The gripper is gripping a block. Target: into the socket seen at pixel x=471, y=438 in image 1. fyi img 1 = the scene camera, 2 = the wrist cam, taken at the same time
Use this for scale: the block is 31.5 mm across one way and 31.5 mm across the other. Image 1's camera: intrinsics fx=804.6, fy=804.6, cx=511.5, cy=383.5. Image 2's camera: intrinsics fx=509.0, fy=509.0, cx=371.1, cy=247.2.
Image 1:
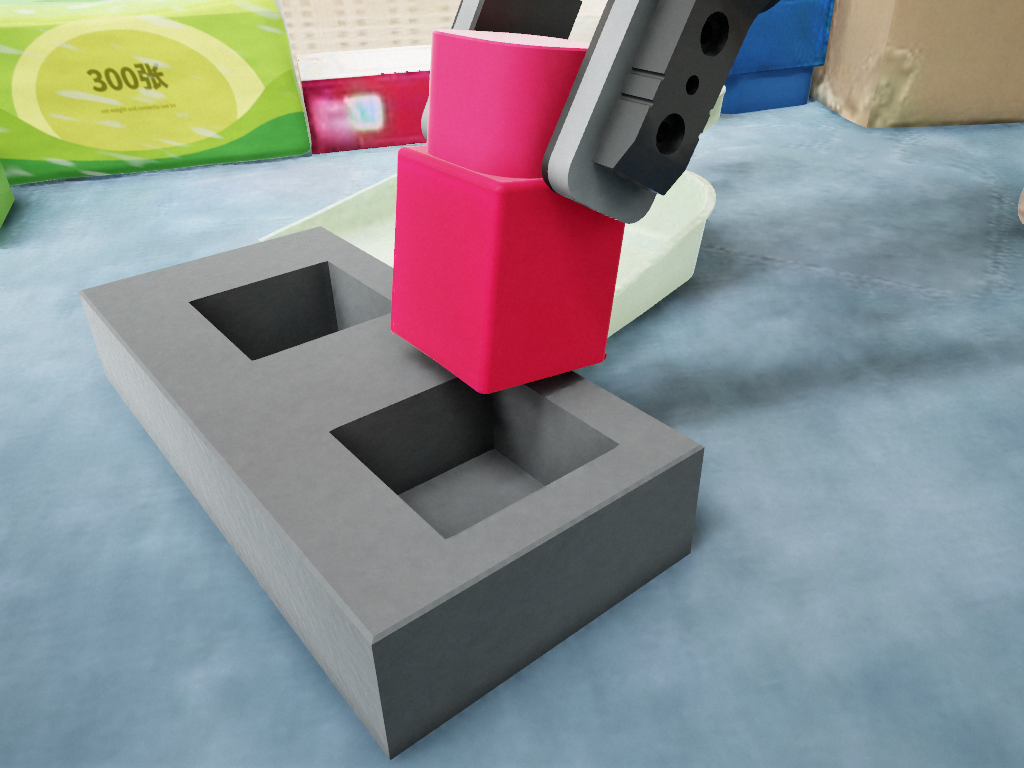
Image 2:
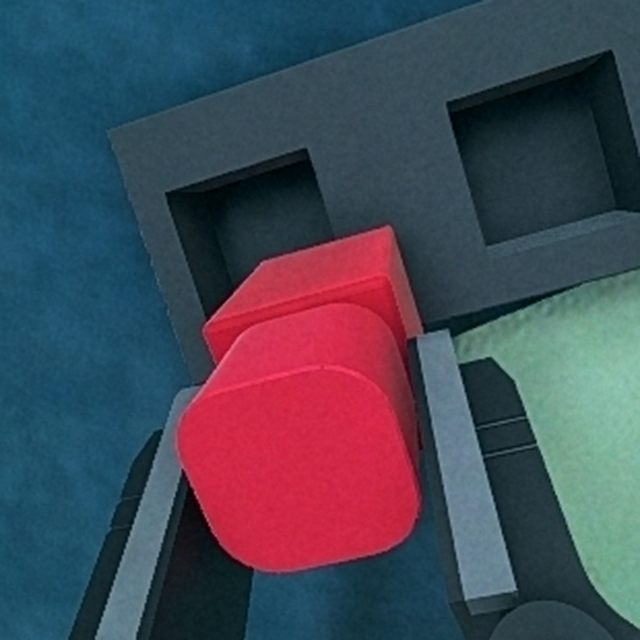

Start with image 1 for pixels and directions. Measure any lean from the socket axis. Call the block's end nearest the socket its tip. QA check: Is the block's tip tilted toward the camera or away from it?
The tip is tilted 5° toward the camera.

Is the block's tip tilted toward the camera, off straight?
Yes.

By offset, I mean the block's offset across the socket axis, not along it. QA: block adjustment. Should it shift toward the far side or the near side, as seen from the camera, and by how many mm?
Near side, 25.3 mm

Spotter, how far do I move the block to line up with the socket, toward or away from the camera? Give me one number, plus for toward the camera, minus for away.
+25.3 mm

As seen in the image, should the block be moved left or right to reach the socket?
Left

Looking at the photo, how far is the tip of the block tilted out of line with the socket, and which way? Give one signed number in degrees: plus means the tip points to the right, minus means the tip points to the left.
-7°
